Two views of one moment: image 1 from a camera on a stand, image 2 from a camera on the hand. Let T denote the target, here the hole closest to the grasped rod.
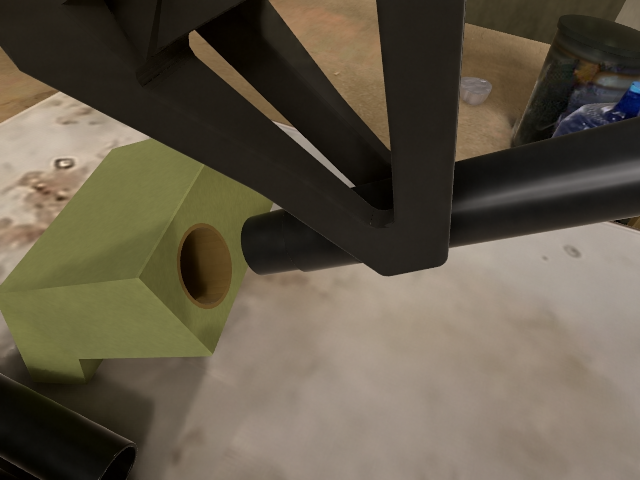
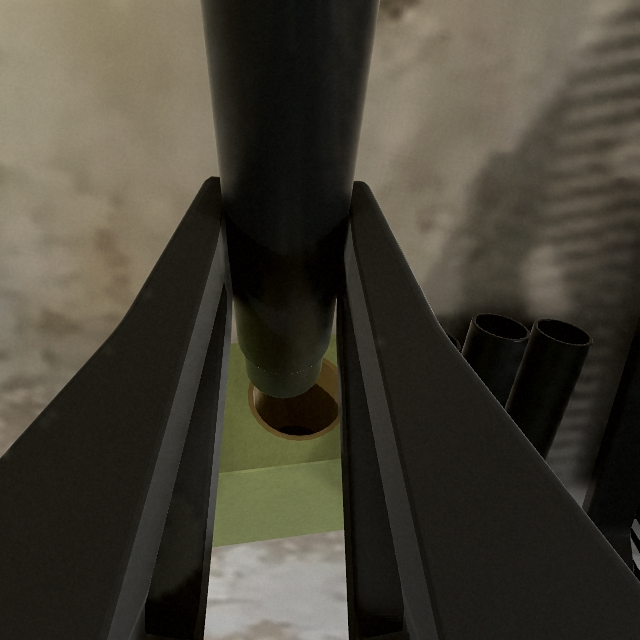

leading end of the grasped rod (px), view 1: [258, 245]
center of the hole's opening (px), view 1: [206, 265]
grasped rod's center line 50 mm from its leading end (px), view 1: [456, 204]
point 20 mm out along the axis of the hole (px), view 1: [272, 258]
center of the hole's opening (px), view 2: [298, 393]
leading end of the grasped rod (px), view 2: [283, 363]
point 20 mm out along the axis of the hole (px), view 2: [302, 345]
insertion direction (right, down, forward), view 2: [-0.06, 0.58, 0.81]
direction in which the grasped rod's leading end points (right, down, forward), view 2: [-0.06, 0.52, 0.85]
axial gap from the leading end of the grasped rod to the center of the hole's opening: 15 mm
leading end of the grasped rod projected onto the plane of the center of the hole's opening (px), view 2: [282, 400]
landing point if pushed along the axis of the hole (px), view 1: [209, 252]

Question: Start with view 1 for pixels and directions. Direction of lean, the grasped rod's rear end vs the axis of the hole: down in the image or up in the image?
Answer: up

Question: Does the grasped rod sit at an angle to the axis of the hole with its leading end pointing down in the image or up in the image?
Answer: down

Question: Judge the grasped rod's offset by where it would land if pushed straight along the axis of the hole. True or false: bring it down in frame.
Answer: True

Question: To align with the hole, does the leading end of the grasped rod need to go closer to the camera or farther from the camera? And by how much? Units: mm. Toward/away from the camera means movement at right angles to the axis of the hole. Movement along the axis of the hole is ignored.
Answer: closer, 2 mm

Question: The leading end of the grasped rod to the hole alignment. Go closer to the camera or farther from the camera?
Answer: closer

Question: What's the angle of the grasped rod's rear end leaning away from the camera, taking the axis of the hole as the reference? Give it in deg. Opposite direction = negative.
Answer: -2.1

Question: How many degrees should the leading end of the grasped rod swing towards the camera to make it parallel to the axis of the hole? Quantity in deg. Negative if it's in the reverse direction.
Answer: 2.1
